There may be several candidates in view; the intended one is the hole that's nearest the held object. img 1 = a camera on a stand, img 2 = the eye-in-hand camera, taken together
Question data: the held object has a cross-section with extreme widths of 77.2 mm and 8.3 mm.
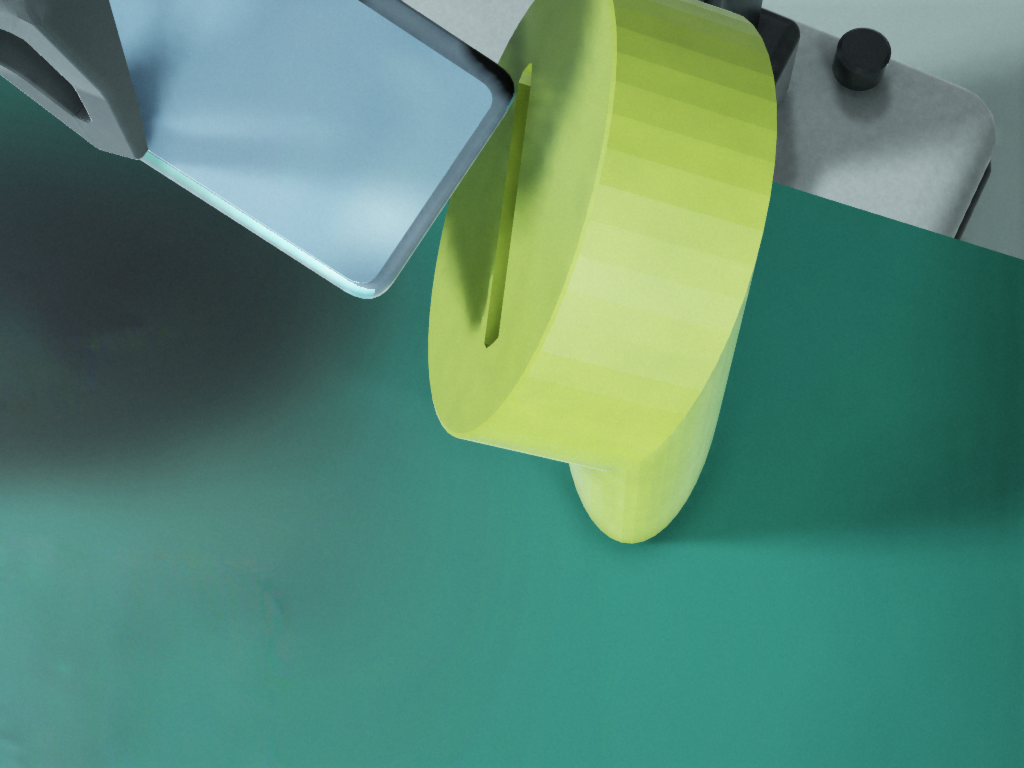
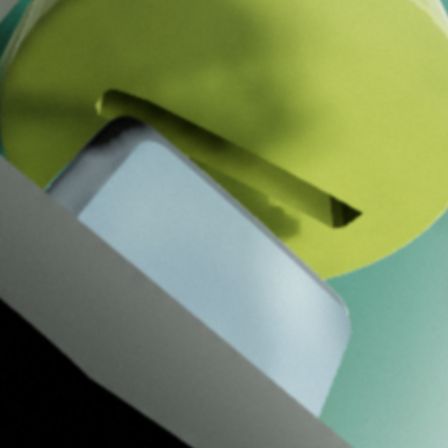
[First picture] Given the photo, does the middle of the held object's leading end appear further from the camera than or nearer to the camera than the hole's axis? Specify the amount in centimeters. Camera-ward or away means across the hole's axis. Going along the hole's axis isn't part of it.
further, 0.05 cm
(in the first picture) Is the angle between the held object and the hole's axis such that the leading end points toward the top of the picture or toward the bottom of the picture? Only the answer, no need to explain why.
down
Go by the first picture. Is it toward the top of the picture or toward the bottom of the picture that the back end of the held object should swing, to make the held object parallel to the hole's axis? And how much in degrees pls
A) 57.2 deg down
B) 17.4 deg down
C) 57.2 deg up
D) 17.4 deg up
B
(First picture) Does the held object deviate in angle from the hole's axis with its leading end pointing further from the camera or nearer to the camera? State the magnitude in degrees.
nearer, 16.0 deg
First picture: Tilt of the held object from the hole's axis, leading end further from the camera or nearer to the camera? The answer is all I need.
nearer
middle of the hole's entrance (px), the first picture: [509, 201]
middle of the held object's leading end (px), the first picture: [453, 192]
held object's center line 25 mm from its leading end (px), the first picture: [370, 138]
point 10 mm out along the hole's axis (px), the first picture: [473, 191]
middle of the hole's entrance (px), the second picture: [240, 164]
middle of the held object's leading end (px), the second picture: [242, 215]
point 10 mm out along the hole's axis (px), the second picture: [240, 195]
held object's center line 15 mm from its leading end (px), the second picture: [217, 257]
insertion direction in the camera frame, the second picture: [0.14, -0.83, 0.54]
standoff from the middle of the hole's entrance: 1.48 cm
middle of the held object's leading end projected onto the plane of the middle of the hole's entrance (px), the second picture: [241, 169]
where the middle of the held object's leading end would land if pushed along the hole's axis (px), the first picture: [506, 207]
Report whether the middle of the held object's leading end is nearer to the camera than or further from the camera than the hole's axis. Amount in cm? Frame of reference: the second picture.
further, 0.17 cm
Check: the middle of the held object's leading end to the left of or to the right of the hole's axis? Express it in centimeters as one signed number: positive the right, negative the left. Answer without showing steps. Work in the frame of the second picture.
0.03
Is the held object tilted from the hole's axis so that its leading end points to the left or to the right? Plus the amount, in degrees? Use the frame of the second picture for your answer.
right, 21.6 deg
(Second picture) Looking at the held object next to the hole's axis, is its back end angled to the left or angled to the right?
left
